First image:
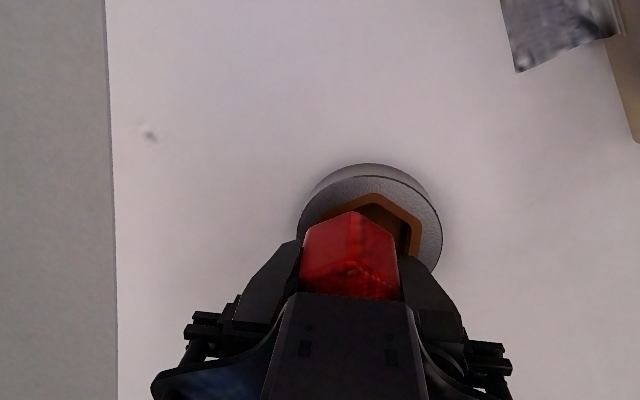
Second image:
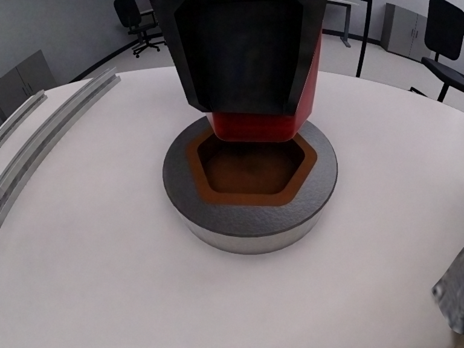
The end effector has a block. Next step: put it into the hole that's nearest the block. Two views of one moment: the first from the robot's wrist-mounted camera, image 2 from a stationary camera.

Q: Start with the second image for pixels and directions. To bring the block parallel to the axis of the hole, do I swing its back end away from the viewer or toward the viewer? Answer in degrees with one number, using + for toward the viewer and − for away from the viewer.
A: 0
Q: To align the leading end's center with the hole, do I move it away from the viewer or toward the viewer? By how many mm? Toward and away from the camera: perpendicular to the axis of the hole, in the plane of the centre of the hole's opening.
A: Toward, 9.1 mm
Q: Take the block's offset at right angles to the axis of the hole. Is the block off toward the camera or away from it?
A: away
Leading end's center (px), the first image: (348, 251)
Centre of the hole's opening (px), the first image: (367, 243)
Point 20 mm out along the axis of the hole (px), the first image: (368, 266)
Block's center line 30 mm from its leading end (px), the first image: (345, 292)
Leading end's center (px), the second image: (255, 110)
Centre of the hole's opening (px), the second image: (249, 151)
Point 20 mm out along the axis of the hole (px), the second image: (246, 109)
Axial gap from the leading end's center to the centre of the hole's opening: 13.6 mm
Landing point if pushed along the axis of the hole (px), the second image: (256, 136)
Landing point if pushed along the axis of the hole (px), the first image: (349, 237)
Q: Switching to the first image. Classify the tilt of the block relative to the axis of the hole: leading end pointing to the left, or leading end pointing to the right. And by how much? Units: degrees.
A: 0 degrees
